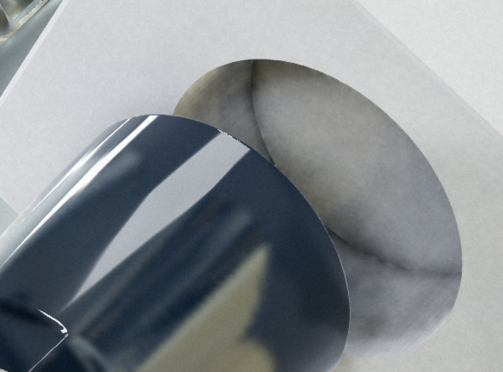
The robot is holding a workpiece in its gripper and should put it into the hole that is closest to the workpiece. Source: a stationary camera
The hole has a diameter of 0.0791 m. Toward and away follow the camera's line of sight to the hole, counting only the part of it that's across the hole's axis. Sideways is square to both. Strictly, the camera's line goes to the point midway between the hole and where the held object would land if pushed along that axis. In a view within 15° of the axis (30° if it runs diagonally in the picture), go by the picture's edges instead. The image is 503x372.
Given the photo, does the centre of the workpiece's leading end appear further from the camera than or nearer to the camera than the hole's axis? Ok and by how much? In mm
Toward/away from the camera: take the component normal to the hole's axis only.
further, 22.5 mm

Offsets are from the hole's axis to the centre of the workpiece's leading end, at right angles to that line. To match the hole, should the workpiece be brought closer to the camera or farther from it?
Closer

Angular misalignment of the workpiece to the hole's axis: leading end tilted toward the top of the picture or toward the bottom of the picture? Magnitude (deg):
down, 1°
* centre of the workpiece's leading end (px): [209, 258]
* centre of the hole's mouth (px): [309, 212]
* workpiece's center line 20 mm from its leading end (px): [160, 303]
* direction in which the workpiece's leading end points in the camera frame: [0.55, -0.50, 0.67]
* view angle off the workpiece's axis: 49°
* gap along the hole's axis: 11.8 mm
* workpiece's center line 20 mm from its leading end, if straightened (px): [161, 304]
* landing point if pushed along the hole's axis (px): [237, 231]
